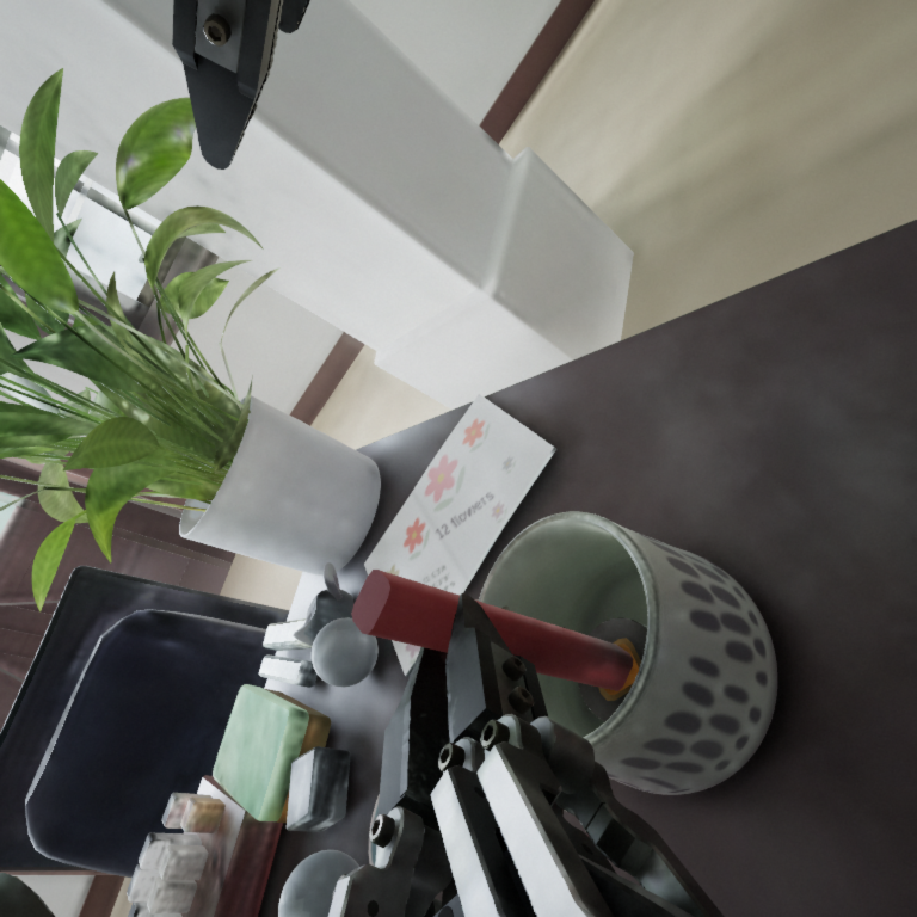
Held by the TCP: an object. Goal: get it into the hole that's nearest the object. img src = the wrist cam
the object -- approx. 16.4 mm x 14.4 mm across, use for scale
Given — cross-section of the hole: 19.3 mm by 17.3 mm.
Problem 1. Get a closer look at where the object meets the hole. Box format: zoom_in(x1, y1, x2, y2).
zoom_in(500, 600, 730, 830)
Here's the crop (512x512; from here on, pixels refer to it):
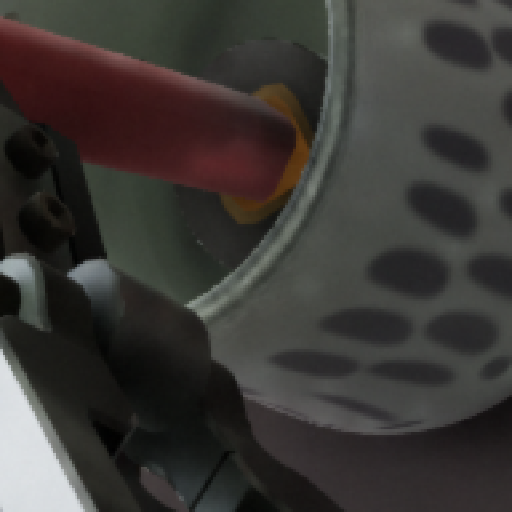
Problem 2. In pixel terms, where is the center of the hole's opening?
[260, 152]
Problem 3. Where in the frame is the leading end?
[254, 148]
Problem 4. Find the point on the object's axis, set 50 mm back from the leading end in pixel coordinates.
[77, 100]
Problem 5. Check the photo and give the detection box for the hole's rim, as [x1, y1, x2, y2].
[214, 96, 310, 210]
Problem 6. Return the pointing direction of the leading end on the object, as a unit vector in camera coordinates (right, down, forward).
[0.73, 0.37, 0.57]
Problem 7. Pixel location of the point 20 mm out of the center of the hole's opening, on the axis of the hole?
[195, 131]
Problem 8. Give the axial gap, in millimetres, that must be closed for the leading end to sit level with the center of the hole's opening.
9.9 mm
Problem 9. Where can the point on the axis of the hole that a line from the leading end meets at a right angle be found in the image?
[228, 142]
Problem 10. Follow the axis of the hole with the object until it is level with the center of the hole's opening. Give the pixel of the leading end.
[286, 158]
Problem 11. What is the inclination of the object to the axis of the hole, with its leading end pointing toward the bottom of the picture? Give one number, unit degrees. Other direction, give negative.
-2
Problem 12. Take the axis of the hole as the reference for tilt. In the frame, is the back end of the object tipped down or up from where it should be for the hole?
down
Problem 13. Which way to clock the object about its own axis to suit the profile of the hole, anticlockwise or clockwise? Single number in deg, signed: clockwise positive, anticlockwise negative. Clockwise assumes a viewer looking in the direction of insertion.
+31
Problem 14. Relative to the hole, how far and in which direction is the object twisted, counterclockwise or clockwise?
It's twisted 31° counterclockwise.
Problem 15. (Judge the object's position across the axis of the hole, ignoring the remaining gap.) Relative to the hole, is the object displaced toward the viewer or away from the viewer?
Toward the viewer
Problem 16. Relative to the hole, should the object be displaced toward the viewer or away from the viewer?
Away from the viewer
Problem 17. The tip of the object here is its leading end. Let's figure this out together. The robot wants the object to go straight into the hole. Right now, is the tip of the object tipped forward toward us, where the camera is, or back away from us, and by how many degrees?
Back away from us, 3 degrees.
